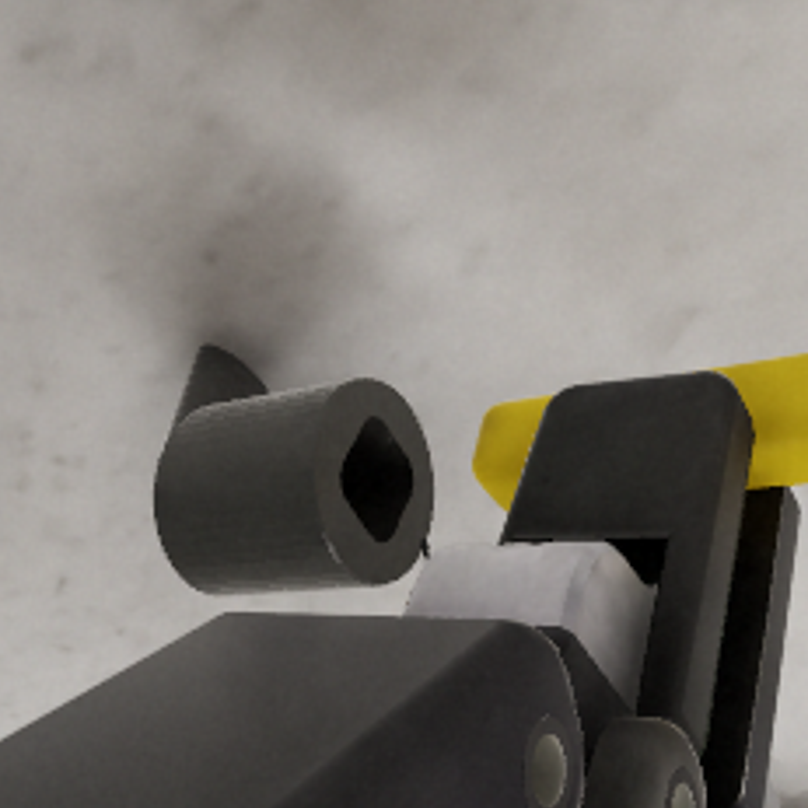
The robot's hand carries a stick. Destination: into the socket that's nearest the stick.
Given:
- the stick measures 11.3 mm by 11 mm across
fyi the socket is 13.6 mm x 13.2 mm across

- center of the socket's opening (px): x=378, y=478
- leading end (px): x=489, y=460
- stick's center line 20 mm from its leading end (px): x=643, y=439
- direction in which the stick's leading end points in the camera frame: [-0.84, 0.22, 0.49]
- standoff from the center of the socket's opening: 16.8 mm
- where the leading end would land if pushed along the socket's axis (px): x=377, y=475
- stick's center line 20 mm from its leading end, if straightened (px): x=642, y=440
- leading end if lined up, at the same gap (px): x=490, y=464
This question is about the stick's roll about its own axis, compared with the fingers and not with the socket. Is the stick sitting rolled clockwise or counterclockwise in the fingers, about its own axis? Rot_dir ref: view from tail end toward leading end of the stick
counterclockwise
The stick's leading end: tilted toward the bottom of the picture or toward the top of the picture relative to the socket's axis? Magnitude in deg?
0.2 degrees down
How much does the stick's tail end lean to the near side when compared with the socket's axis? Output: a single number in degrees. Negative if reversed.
-0.4
